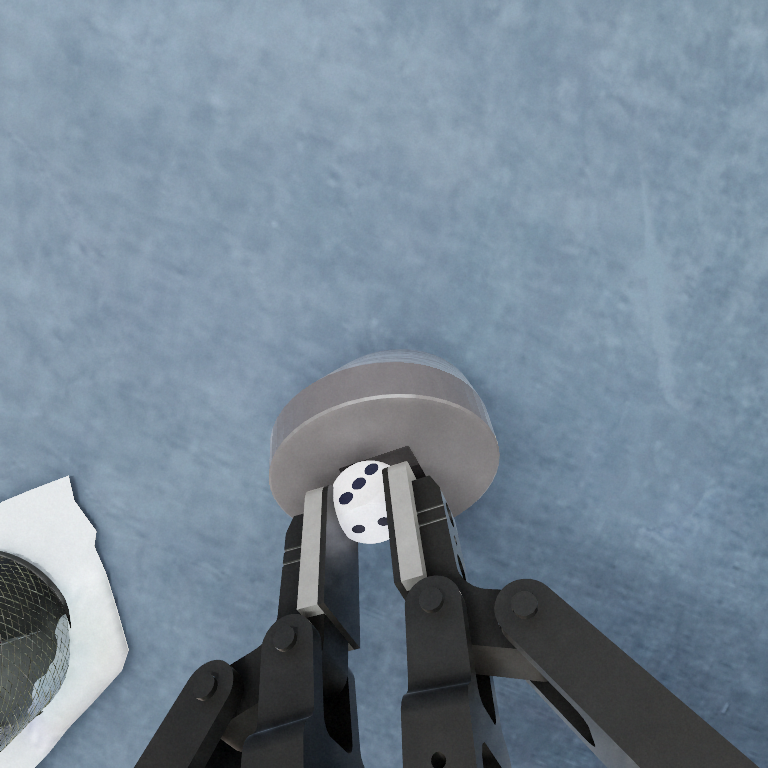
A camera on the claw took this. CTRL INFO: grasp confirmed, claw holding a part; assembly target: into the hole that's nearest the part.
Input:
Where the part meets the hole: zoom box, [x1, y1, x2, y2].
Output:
[270, 330, 490, 550]
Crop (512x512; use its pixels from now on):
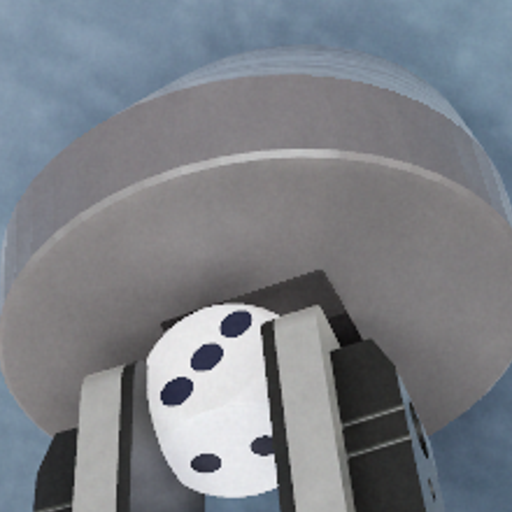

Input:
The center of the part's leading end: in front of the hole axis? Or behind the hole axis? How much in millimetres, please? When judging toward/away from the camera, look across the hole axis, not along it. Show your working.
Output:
Leading end at [231, 348], hole at [270, 343]
Gap along the axis ≈ 5.0 mm
Pushed straight in, it lands at [227, 317]
Its miss has a component of 32.2 px toward the viewer
Scale that way ≈ 4.73 px/mm
Offset = 32.2 / 4.73 = 6.8 mm
Answer: in front, 6.8 mm

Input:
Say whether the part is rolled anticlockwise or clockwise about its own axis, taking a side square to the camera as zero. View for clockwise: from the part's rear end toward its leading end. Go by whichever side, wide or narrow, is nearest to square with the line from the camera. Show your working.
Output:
Across its leading end, its midline runs from [171, 367] to [292, 329]
Square to the camera, that would run from [165, 352] to [296, 345]
So it's rolled about 21° anticlockwise
Answer: anticlockwise

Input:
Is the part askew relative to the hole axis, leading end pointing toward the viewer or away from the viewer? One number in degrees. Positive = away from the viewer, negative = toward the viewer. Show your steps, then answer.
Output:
If it were straight, the part would be seen about 53° from end-on
It's seen about 47° from end-on
Its rear end leans 53 - 47 = 6° toward the viewer, so its leading end points away from the viewer
Answer: 6

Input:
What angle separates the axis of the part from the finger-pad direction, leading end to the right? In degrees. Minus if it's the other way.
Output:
1

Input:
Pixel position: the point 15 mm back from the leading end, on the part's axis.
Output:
[235, 444]

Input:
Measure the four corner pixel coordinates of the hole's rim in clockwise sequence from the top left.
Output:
[157, 323], [322, 268], [376, 363], [223, 411]

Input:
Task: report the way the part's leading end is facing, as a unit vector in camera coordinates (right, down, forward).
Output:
[-0.05, -0.61, 0.79]

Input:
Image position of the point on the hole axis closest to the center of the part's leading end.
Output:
[274, 375]
